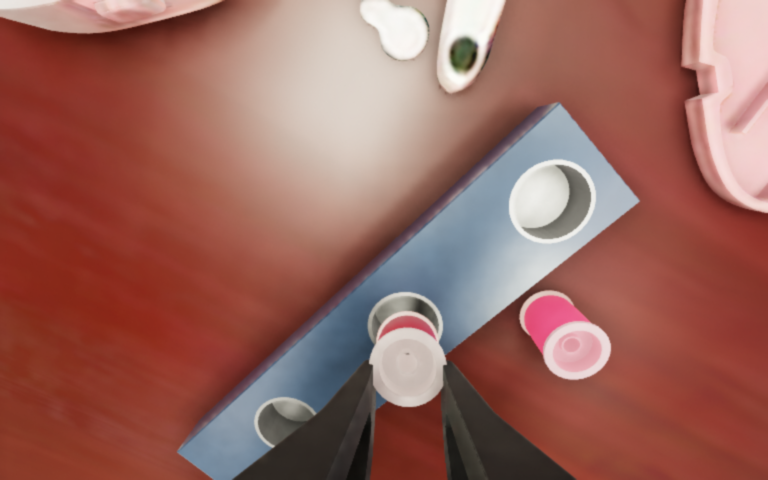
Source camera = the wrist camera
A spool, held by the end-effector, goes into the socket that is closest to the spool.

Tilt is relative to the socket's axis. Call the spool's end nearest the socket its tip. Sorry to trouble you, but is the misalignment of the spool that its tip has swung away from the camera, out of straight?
Yes
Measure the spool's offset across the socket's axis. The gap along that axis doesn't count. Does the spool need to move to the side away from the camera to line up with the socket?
No
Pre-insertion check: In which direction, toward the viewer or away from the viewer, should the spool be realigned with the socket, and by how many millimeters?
Toward the viewer, 3 mm
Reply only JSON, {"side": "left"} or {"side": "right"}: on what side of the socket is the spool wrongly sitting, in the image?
{"side": "right"}
